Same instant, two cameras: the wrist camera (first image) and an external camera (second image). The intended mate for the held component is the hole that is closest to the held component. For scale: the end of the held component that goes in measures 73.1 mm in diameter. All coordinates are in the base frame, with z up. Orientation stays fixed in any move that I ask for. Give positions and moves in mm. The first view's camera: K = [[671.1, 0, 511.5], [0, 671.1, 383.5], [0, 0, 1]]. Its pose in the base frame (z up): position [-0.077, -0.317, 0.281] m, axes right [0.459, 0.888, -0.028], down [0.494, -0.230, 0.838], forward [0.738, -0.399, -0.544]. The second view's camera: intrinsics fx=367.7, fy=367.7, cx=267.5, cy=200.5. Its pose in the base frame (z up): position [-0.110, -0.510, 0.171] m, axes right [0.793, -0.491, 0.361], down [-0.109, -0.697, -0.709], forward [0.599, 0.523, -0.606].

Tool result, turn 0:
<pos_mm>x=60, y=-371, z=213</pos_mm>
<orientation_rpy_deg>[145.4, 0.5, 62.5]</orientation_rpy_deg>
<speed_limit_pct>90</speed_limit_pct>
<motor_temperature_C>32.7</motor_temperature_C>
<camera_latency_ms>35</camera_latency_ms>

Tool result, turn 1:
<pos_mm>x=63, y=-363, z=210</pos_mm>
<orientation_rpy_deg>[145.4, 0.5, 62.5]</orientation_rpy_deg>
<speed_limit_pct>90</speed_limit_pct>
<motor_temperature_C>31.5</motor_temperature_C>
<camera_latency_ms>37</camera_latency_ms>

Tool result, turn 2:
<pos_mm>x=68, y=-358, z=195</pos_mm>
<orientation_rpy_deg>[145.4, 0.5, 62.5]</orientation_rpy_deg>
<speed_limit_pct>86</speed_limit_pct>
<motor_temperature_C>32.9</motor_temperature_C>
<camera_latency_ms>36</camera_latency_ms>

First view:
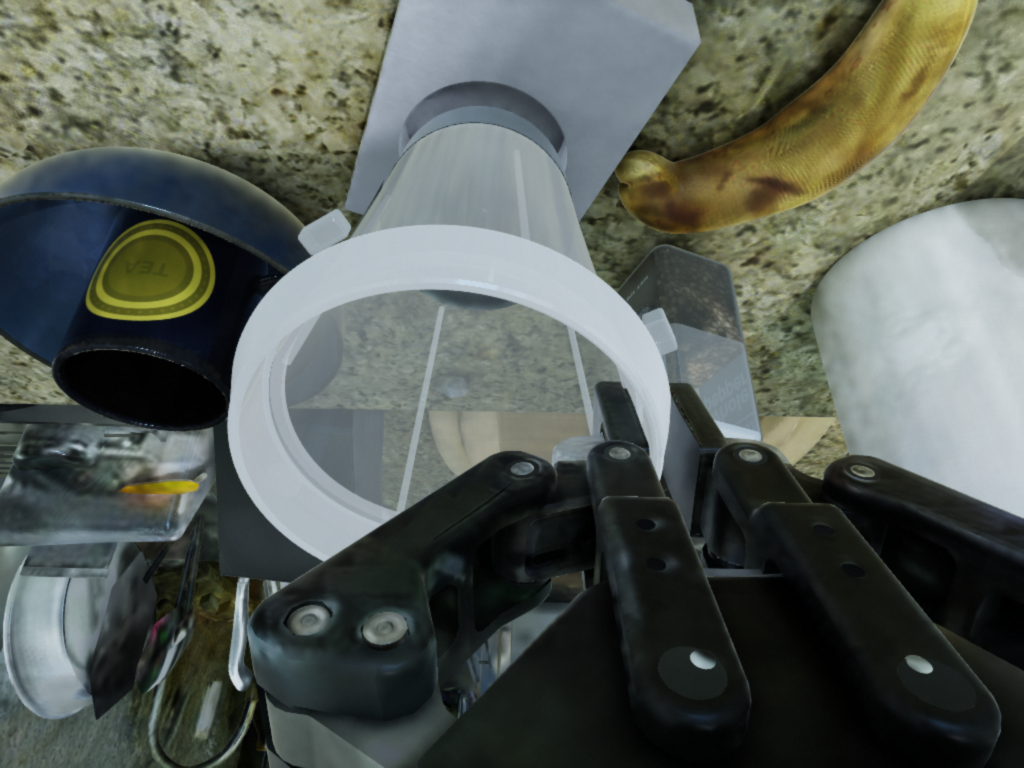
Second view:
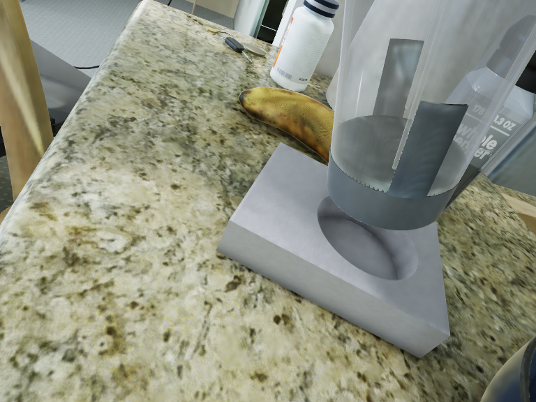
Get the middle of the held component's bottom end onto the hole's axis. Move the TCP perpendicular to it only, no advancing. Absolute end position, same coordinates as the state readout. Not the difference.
x=76, y=-364, z=195
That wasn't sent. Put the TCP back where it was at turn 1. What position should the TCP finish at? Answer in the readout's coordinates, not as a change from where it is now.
x=63, y=-363, z=210
